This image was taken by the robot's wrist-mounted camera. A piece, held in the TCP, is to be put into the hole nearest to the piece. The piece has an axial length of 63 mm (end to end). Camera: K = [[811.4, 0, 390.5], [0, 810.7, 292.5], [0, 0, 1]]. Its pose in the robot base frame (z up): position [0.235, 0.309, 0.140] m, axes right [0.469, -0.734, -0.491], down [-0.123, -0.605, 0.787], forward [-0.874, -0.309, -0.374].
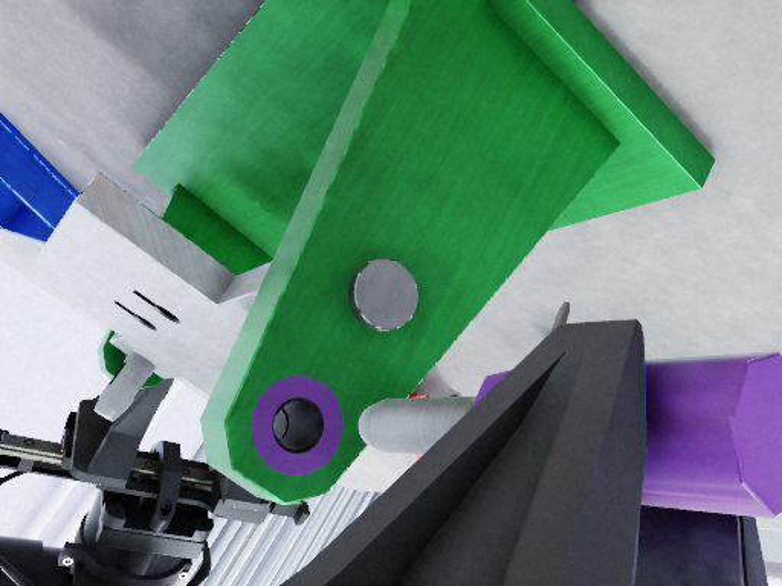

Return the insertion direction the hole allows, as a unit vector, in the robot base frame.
[-1.00, 0.00, 0.01]
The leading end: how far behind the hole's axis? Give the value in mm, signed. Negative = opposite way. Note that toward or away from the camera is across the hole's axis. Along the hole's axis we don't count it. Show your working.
Leading end at (373, 425), hole at (298, 425)
Gap along the axis ≈ 29.0 mm
Pushed straight in, it lands at (301, 424)
Its miss has a component of 2.6 px away from the viewer
Scale that way ≈ 5.11 px/mm
Offset = 2.6 / 5.11 = 0.5 mm
So: 0.5
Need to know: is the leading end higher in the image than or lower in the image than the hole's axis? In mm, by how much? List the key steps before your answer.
Leading end at (373, 425), hole at (298, 425)
Gap along the axis ≈ 29.0 mm
Pushed straight in, it lands at (301, 424)
Its miss has a component of 1.6 px toward the top of the picture
Scale that way ≈ 5.55 px/mm
Offset = 1.6 / 5.55 = 0.3 mm
So: higher, 0.3 mm
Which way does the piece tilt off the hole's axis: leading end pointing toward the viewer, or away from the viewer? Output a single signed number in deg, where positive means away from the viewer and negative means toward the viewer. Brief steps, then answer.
If it were straight, the piece would be seen about 27° from end-on
It's seen about 35° from end-on
Its tail end leans 35 - 27 = 8° away from the viewer, so its leading end points toward the viewer
So: -8
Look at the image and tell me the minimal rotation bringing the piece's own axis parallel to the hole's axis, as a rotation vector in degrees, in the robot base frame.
[0, -5, 7]
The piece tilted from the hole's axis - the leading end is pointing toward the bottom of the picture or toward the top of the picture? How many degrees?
0°
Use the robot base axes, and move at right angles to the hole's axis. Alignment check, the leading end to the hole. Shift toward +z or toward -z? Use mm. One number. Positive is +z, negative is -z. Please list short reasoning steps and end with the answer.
Move toward the bottom of the picture ≈ 0.3 mm, along [0.01, -0.53, 0.85]
Move away from the viewer ≈ -0.5 mm, along [-0.01, -0.85, -0.53]
z: 0.3 × 0.85 + -0.5 × -0.53 = 0.5 mm
So: 0.5
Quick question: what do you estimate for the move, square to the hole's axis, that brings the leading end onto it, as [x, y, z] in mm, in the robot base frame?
[0.0, 0.3, 0.5]
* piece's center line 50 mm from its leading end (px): (655, 430)
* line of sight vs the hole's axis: 22°
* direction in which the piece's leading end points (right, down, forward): [-0.60, 0.12, 0.79]
